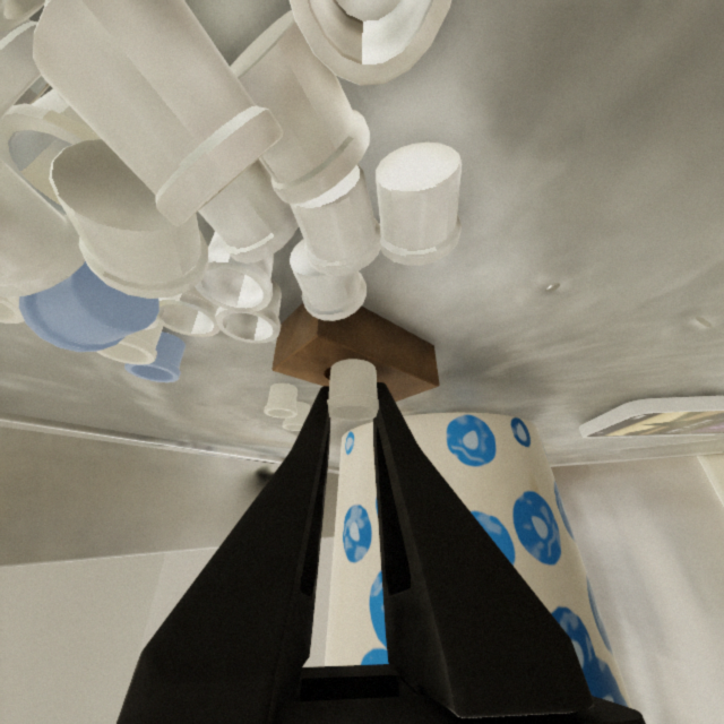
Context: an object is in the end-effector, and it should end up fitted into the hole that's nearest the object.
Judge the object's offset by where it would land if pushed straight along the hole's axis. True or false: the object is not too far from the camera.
True

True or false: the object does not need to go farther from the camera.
False

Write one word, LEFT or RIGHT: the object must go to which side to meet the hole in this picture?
LEFT

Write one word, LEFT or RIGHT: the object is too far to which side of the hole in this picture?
RIGHT
